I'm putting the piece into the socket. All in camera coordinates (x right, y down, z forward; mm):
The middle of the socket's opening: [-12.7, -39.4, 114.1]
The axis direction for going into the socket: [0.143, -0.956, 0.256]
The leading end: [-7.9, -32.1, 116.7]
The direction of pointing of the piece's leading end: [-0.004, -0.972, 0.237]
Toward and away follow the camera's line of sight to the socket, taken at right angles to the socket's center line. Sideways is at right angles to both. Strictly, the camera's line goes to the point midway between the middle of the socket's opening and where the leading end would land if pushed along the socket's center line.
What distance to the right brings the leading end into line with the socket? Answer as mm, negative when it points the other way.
-6.4

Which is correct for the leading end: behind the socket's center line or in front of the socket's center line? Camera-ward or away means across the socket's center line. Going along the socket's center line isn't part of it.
Behind

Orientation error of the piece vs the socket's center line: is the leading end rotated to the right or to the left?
Left
